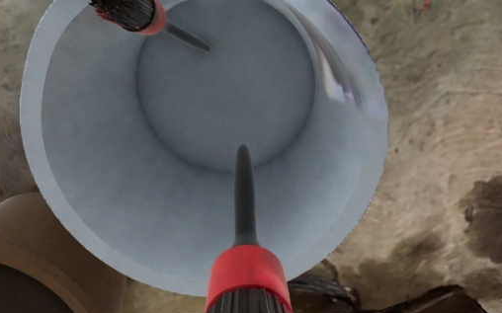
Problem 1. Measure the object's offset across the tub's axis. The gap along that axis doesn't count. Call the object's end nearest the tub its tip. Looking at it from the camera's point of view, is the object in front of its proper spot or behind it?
front

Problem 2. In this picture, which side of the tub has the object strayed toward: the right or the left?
It has strayed toward the right.

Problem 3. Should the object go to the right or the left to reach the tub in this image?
The left

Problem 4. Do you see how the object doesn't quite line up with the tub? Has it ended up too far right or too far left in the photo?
It's ended up too far right.

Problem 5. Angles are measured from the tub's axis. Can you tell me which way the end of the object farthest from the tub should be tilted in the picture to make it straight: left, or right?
Left
